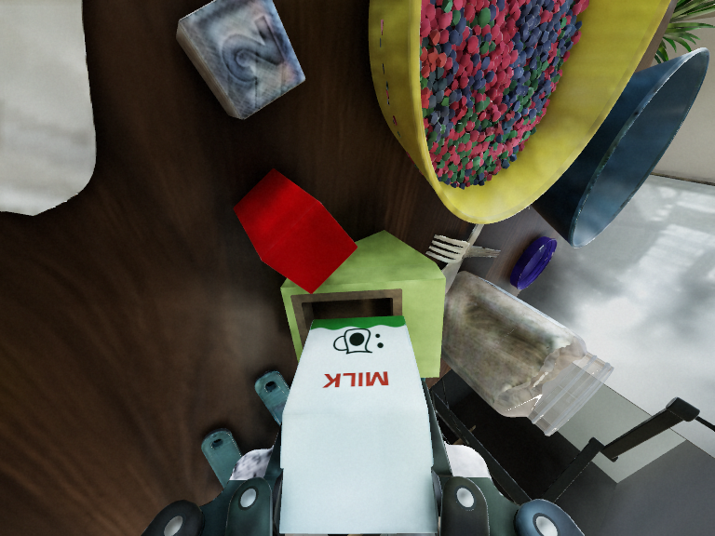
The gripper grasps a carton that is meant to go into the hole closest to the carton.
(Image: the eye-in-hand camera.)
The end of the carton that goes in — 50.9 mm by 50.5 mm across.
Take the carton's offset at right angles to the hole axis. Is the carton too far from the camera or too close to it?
Too far from the camera, by 2.1 mm.
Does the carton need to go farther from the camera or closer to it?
Closer to the camera, by 2.1 mm.
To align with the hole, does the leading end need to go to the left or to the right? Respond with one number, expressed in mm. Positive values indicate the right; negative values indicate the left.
-6.8
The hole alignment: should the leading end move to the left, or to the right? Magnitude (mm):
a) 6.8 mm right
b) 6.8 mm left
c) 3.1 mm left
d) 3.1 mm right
b
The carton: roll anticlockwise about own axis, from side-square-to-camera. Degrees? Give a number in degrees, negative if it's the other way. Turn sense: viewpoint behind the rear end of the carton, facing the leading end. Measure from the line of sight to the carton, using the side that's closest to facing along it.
5
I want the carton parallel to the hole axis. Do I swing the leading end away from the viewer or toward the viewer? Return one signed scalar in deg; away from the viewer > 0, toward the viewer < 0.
1
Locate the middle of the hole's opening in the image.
(350, 337)
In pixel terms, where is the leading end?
(361, 351)
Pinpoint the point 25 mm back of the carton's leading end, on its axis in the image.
(360, 388)
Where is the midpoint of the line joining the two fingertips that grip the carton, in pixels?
(360, 391)
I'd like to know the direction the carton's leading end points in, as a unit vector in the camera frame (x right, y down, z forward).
[0.03, -0.43, 0.90]
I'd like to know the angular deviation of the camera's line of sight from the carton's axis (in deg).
44
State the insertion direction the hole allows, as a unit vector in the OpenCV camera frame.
[0.03, -0.40, 0.91]
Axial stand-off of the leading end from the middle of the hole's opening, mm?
9.9 mm
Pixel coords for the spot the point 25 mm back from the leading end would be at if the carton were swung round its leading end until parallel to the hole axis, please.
(360, 387)
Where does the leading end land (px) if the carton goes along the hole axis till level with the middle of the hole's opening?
(361, 340)
